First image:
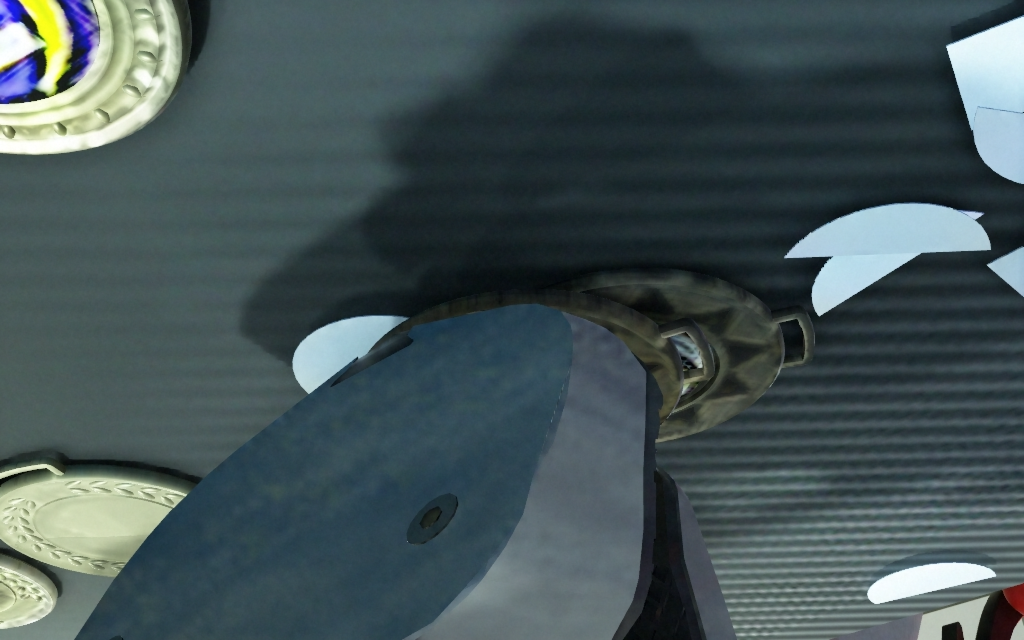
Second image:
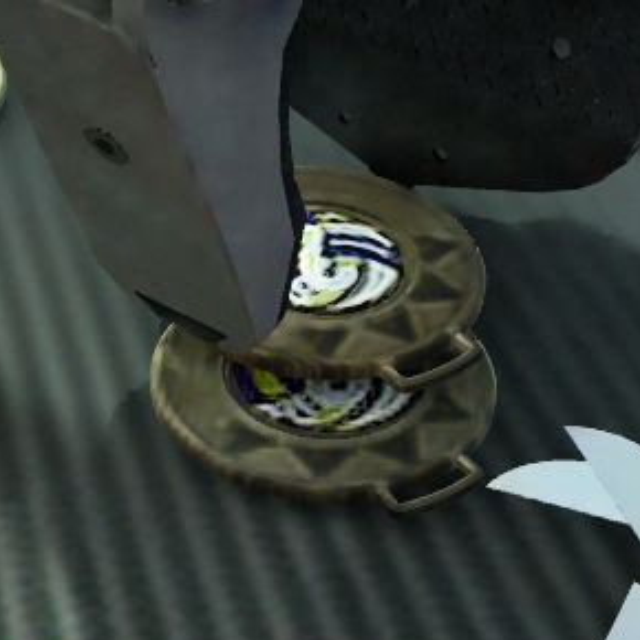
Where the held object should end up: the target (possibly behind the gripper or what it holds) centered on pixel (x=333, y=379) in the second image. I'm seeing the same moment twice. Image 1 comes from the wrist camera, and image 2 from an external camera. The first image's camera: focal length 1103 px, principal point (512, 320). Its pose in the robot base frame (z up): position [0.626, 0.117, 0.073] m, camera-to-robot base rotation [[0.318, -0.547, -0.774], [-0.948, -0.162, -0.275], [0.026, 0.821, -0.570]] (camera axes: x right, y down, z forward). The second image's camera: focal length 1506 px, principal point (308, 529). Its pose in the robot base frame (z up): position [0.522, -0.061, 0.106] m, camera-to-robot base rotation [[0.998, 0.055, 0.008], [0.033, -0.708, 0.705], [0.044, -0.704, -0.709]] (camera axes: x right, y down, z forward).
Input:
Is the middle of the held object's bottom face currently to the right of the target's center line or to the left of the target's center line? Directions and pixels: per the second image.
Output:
Left
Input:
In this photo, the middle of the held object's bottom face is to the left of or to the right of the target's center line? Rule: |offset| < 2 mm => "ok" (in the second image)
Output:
ok
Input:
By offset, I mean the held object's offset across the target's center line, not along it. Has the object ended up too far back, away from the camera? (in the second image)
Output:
Yes
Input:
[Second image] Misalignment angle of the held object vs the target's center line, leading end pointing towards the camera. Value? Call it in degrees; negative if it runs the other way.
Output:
-1
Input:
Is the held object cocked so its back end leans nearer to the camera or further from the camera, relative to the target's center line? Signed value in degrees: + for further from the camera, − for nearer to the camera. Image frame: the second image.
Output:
-1
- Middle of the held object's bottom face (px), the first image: (533, 382)
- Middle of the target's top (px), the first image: (641, 371)
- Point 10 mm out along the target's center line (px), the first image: (649, 445)
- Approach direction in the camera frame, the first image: [-0.03, -0.82, 0.57]
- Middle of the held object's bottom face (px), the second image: (327, 281)
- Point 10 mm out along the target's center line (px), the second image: (338, 304)
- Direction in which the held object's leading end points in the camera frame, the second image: [-0.08, 0.69, 0.72]
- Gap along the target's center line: 3 mm
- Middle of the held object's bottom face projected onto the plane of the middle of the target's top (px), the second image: (325, 303)
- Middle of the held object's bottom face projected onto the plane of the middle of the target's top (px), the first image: (532, 359)
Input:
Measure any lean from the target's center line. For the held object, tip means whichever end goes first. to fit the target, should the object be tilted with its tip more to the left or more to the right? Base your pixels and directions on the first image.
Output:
right
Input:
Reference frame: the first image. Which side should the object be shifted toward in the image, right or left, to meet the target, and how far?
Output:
Right, 13 mm
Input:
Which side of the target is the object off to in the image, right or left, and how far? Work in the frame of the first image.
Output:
Left, 13 mm
